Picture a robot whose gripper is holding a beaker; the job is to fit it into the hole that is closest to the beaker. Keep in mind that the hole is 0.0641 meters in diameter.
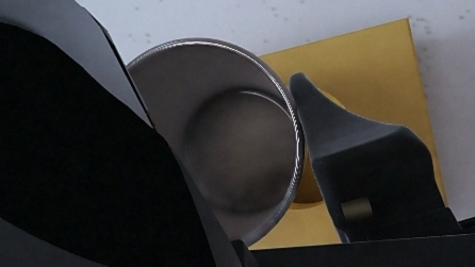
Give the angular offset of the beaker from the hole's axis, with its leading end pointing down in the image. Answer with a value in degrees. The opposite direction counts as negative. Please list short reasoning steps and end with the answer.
Leading end at (243, 150)
50 mm back along its center line: (217, 150)
If it were straight, that would be at (208, 147)
The difference has a component of 2.8 px down in the image
At about 2.64 px/mm, that's 2.8 / 2.64 = 1.1 mm
Its back end leans asin(1.1 / 50) = 1° that way, so its leading end points up in the image
Answer: -1
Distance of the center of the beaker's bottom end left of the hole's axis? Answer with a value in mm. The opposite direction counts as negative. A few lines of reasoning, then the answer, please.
Leading end at (243, 150), hole at (294, 147)
Gap along the axis ≈ 17.5 mm
Pushed straight in, it lands at (252, 151)
Its miss has a component of 42.0 px left
Scale that way ≈ 1.88 px/mm
Offset = 42.0 / 1.88 = 22.3 mm
Answer: +22.3
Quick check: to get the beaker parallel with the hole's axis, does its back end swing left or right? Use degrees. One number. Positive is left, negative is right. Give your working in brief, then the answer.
Leading end at (243, 150)
50 mm back along its center line: (217, 150)
If it were straight, that would be at (208, 147)
The difference has a component of 8.5 px right
At about 2.51 px/mm, that's 8.5 / 2.51 = 3.4 mm
Its back end leans asin(3.4 / 50) = 4° that way, so its leading end points left
Answer: +4
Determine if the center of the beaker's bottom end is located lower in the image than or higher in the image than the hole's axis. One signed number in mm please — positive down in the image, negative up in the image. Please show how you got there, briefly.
Leading end at (243, 150), hole at (294, 147)
Gap along the axis ≈ 17.5 mm
Pushed straight in, it lands at (252, 151)
Its miss has a component of 3.8 px down in the image
Scale that way ≈ 1.92 px/mm
Offset = 3.8 / 1.92 = 2.0 mm
Answer: +2.0
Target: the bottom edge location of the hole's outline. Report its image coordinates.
(294, 209)
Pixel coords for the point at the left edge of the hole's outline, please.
(234, 147)
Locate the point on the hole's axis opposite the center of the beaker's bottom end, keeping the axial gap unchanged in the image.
(289, 146)
